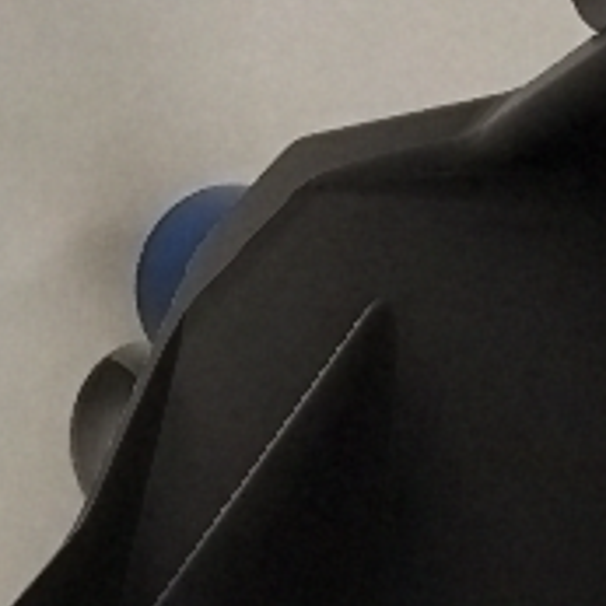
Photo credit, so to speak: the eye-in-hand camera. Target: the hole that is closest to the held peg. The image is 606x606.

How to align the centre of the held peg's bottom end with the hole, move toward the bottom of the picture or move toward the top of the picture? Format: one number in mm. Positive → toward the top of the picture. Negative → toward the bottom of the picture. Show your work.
Leading end at (232, 286), hole at (160, 439)
Gap along the axis ≈ 10.6 mm
Pushed straight in, it lands at (161, 299)
Its miss has a component of 139.3 px toward the top of the picture
Scale that way ≈ 12.03 px/mm
Offset = 139.3 / 12.03 = 11.6 mm
Final answer: -11.6
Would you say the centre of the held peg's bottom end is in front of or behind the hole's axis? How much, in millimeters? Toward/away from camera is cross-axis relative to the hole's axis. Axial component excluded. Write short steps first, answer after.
Leading end at (232, 286), hole at (160, 439)
Gap along the axis ≈ 10.6 mm
Pushed straight in, it lands at (161, 299)
Its miss has a component of 17.0 px away from the viewer
Scale that way ≈ 10.23 px/mm
Offset = 17.0 / 10.23 = 1.7 mm
Final answer: behind, 1.7 mm
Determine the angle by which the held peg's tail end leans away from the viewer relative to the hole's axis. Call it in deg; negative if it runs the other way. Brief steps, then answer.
If it were straight, the held peg would be seen about 35° from end-on
It's seen about 19° from end-on
Its tail end leans 35 - 19 = 16° toward the viewer, so its leading end points away from the viewer
Final answer: -16
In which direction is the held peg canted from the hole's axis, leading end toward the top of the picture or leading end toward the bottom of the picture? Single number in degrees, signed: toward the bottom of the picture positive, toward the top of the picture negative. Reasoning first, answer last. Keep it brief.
Leading end at (232, 286)
10 mm back along its center line: (276, 296)
If it were straight, that would be at (308, 272)
The difference has a component of 21.1 px toward the bottom of the picture
At about 13.75 px/mm, that's 21.1 / 13.75 = 1.5 mm
Its tail end leans asin(1.5 / 10) = 9° that way, so its leading end points toward the top of the picture
Final answer: -9
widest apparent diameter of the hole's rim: 202 px
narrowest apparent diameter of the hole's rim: 172 px
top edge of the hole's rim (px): (148, 338)
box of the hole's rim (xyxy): [71, 338, 244, 540]
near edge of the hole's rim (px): (71, 452)
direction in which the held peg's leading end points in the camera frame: [-0.34, -0.11, 0.93]
